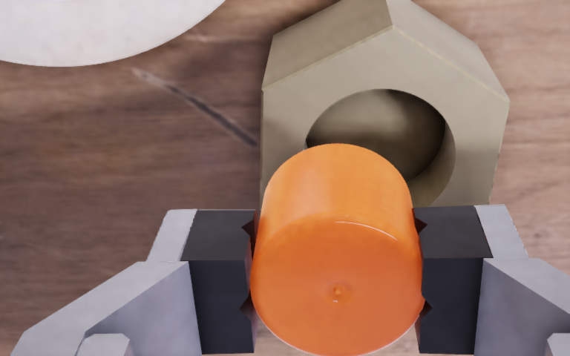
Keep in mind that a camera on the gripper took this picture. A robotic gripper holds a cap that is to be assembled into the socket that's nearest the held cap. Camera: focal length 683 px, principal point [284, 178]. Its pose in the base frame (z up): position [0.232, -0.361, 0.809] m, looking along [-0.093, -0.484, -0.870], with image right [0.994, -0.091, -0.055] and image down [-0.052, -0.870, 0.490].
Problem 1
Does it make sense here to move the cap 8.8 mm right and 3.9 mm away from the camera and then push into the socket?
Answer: No. Tilt the cap's back end 2 degrees away from the camera, pivoting on its leading end. Then make that move, and push it straight in.

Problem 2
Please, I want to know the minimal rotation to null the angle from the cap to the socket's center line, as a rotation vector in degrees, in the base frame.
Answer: [2, 0, 0]

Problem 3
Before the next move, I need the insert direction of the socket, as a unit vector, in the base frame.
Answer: [0.00, 0.00, -1.00]

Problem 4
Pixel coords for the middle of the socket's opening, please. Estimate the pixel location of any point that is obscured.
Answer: [378, 159]

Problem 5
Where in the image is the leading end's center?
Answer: [336, 210]

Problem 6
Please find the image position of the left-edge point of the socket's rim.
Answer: [302, 165]

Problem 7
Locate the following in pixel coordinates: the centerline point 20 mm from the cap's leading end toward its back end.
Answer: [337, 276]

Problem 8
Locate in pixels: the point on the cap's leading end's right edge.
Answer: [411, 205]

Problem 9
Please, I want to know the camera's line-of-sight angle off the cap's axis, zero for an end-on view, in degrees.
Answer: 30 degrees

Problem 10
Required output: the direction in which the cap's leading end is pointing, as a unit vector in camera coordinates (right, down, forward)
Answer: [0.06, -0.46, 0.89]

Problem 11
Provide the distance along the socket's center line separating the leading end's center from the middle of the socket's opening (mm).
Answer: 25.4 mm

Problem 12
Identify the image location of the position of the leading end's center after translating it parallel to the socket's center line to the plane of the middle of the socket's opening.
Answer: [335, 146]

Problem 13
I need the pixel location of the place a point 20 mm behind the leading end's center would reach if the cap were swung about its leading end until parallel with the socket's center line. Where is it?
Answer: [338, 279]
